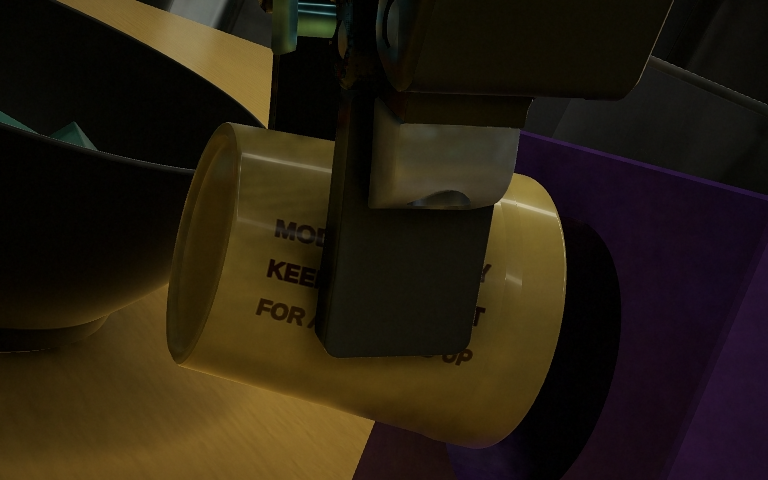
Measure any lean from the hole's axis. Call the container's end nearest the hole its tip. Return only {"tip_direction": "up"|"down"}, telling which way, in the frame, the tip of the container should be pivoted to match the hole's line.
{"tip_direction": "down"}
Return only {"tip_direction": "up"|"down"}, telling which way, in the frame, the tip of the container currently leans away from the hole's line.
{"tip_direction": "up"}
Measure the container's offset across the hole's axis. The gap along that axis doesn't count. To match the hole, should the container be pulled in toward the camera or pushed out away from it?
Pulled in
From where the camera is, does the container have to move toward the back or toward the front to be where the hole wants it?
front
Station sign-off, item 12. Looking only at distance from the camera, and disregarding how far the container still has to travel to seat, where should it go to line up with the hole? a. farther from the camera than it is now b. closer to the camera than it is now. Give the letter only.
b
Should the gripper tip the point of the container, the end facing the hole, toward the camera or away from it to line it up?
Away from it
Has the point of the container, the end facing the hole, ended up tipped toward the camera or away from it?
Toward the camera
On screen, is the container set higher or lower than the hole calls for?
higher
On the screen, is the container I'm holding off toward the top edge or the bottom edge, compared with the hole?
top
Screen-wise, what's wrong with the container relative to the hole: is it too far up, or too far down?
It's too far up on the screen.
